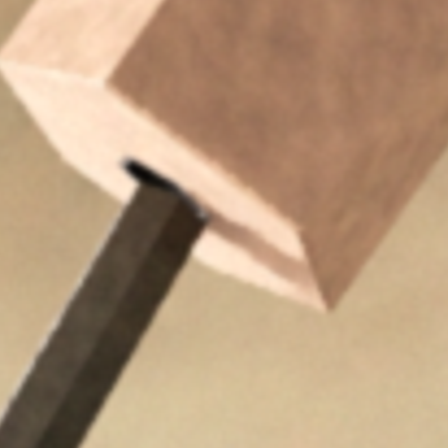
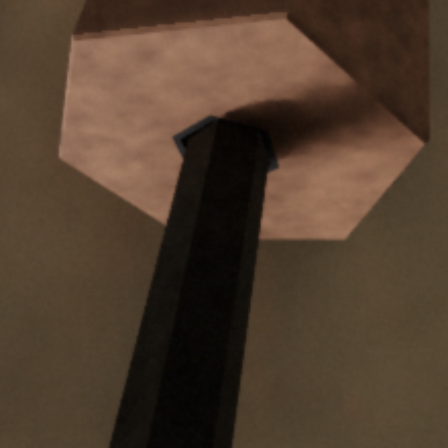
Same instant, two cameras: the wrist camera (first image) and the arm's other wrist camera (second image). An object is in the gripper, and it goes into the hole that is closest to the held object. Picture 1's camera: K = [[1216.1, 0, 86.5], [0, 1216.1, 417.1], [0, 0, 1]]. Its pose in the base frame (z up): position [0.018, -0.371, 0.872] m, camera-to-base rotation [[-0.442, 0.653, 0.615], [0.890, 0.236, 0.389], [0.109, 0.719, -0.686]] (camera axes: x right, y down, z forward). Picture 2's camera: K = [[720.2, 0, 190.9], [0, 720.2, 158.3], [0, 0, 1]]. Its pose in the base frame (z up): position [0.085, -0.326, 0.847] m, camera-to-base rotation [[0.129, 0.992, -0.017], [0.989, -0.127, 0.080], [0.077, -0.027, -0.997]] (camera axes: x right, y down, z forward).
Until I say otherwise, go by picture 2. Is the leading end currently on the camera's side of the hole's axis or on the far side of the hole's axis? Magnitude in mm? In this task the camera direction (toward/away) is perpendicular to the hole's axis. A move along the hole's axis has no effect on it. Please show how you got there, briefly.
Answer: Picture 2: leading end at (228, 151), hole at (226, 152)
Picture 1: leading end at (168, 209), hole at (164, 191)
Let g be the gap along the axis, d the offset away from picture 2's camera, and s the offset to the right in picture 2
s ≈ 0.3 mm
In picture 2 it looks -0.2 mm out along the axis: 0.8 g + 0.6 d = -0.2
In picture 1 it looks 1.4 mm out along the axis: 0.98 g + 0.19 d + 0.09 s = 1.4
Solving: g = 2.0 mm, d = -3.0 mm
Answer: 3.0 mm to the camera's side
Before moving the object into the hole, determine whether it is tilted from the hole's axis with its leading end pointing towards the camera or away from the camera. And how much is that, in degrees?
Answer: 10° away
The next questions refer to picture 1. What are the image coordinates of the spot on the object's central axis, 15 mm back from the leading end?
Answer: (103, 319)
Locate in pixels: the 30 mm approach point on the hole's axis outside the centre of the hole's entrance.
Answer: (13, 403)
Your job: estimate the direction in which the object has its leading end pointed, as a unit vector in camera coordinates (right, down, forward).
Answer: [0.49, -0.85, 0.18]
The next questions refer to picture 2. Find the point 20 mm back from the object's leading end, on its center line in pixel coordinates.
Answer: (203, 283)
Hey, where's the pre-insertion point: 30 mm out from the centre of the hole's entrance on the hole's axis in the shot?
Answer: (178, 384)
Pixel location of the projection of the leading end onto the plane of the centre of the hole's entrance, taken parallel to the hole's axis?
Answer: (231, 138)
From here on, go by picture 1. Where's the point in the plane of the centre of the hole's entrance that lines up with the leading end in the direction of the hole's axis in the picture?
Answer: (178, 195)
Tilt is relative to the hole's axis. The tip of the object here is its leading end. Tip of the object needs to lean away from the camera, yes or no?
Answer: No
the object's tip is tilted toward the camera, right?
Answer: no
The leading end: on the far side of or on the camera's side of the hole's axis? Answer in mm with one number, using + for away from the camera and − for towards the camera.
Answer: -2.5
